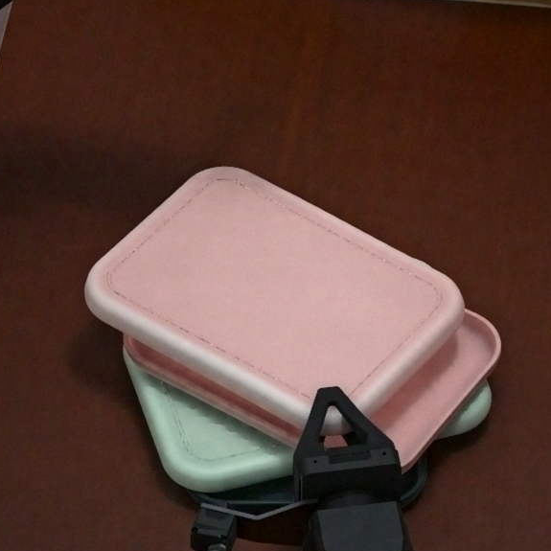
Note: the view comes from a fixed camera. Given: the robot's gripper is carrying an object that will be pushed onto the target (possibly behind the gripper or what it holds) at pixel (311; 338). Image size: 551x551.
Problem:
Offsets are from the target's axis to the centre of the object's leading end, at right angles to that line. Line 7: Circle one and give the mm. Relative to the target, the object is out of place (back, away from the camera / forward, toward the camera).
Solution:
Back, away from the camera, 17.5 mm
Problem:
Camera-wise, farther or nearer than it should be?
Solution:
Farther
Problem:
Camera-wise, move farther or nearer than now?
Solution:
Nearer
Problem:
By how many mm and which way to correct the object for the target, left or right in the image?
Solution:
25.6 mm right
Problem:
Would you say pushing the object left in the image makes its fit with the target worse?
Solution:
Yes
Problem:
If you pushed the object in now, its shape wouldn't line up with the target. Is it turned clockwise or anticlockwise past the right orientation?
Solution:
It's turned clockwise past it.
